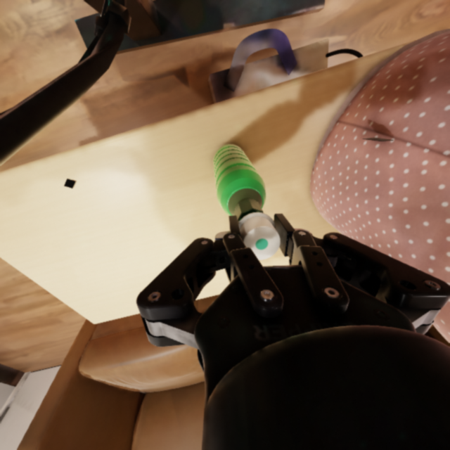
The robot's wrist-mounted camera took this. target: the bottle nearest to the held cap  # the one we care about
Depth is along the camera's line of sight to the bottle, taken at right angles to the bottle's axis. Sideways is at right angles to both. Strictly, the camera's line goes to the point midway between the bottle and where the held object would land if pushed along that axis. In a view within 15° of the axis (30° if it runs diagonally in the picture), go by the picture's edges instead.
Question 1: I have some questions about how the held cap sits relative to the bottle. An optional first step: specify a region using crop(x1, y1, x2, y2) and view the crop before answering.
crop(210, 170, 310, 270)
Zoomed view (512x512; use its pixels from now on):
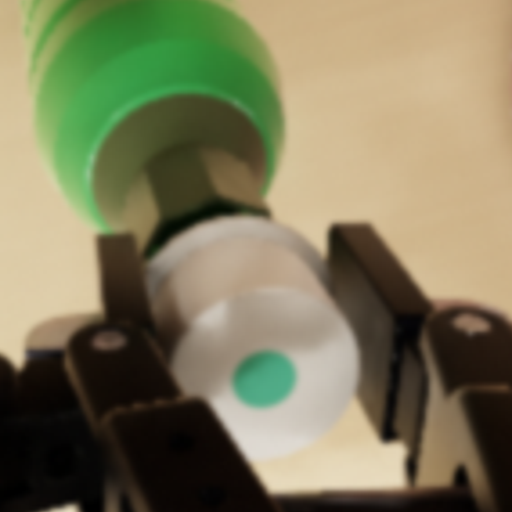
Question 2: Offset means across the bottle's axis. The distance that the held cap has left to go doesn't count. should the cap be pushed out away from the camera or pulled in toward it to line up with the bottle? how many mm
pushed out away from the camera, 2.5 mm
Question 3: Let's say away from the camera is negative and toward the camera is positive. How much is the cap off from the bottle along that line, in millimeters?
+2.5 mm
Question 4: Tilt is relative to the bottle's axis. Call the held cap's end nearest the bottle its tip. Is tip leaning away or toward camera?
away
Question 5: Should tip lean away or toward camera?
toward
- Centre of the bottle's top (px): (210, 262)
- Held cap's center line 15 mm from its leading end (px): (252, 353)
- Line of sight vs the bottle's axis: 36°
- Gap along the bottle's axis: 19.2 mm
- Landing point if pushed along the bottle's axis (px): (208, 251)
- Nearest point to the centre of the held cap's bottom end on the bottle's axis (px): (233, 323)
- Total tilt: 11°
